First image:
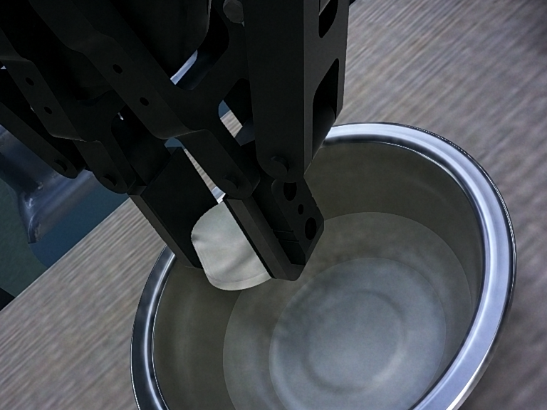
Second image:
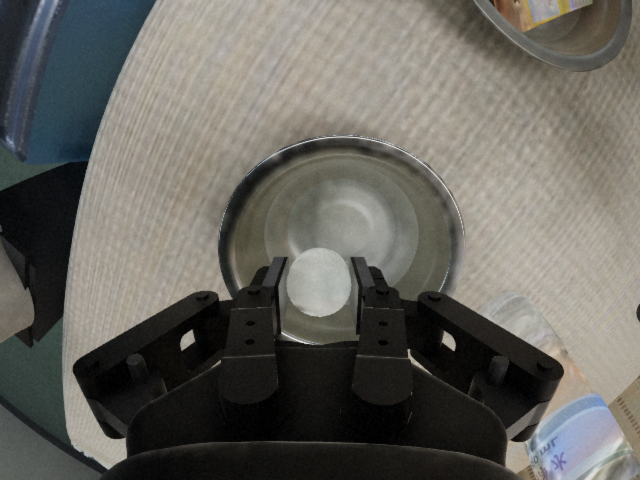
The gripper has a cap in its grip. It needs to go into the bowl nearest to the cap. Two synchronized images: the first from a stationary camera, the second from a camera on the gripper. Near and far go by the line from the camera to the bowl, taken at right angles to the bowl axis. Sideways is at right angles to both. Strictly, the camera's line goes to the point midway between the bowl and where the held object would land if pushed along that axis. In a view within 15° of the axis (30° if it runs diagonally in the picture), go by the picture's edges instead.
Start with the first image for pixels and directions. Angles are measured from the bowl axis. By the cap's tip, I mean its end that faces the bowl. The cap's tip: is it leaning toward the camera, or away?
toward
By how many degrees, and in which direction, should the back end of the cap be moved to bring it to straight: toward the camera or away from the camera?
9°, toward the camera
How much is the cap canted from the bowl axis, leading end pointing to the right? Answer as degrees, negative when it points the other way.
-16
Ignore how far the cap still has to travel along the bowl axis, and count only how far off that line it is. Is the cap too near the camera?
No
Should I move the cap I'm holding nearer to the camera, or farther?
I should move it nearer.
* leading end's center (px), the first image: [250, 258]
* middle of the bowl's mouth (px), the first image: [296, 275]
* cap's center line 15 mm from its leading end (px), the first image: [234, 221]
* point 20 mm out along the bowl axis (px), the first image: [267, 241]
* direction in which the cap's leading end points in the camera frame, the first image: [0.32, 0.82, 0.48]
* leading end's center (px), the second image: [319, 278]
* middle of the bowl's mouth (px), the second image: [342, 266]
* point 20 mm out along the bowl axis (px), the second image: [343, 287]
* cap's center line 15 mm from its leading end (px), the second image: [318, 285]
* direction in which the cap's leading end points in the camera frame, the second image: [0.02, -0.11, 0.99]
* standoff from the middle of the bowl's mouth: 10.4 mm
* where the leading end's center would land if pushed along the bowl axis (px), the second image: [319, 268]
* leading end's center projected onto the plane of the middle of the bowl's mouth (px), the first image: [265, 274]
